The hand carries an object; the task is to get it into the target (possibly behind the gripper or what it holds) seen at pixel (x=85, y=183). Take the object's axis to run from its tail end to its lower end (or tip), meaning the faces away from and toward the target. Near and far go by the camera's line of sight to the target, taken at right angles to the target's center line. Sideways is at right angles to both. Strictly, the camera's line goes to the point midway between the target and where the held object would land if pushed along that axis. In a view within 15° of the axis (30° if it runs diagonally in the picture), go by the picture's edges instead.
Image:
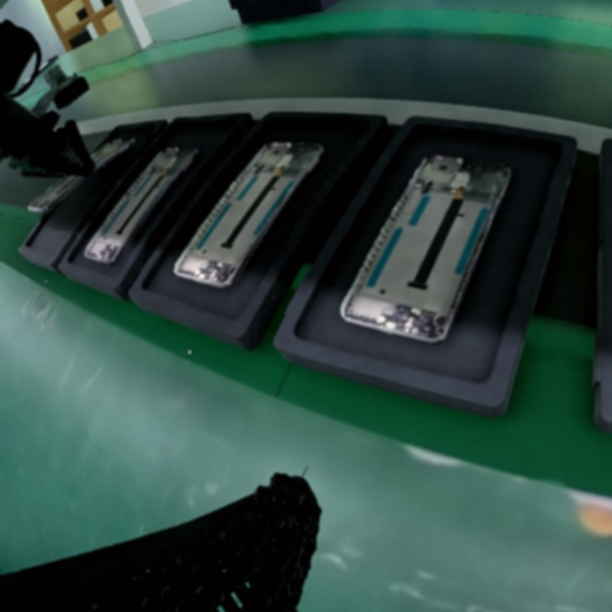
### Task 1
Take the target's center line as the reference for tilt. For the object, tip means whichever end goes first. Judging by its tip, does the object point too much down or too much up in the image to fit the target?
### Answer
down

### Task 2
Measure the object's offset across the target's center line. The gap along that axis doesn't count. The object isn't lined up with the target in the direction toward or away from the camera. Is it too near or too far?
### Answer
Too near

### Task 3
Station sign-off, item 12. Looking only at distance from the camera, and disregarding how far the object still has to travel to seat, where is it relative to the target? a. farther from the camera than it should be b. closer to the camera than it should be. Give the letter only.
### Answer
b
